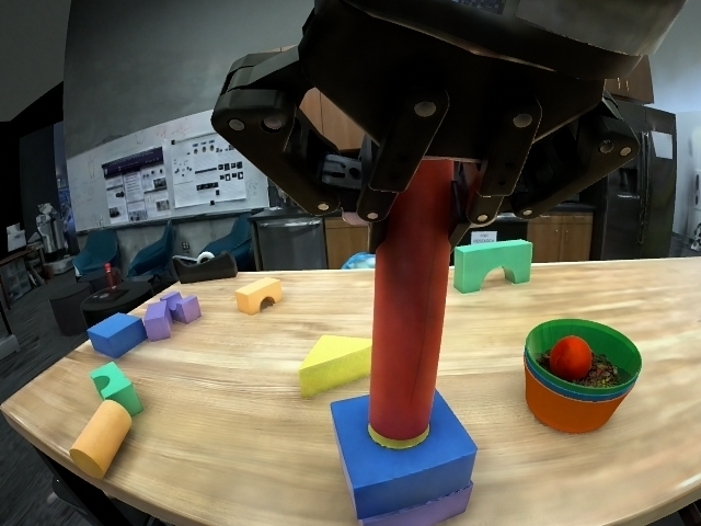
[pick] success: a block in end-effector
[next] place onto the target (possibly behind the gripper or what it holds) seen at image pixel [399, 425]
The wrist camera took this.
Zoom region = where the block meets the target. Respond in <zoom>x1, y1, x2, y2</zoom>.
<zoom>240, 190, 540, 490</zoom>
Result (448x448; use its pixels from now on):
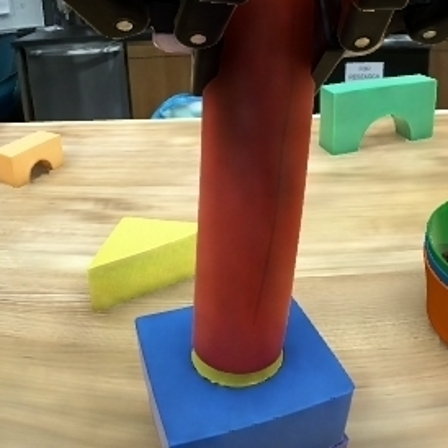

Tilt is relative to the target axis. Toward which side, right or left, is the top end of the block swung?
right

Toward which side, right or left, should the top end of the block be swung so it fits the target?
left

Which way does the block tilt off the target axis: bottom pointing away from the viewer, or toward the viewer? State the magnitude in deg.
3 degrees toward

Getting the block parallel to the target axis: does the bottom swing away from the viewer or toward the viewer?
away

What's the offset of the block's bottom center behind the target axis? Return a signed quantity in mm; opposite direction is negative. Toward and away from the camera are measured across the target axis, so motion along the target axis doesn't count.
0
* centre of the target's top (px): [237, 352]
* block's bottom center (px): [237, 343]
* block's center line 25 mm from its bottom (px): [242, 296]
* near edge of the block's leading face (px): [237, 375]
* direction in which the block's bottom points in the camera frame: [-0.01, 0.97, 0.26]
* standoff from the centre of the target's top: 5 mm
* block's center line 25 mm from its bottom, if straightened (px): [237, 298]
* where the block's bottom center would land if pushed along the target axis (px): [237, 352]
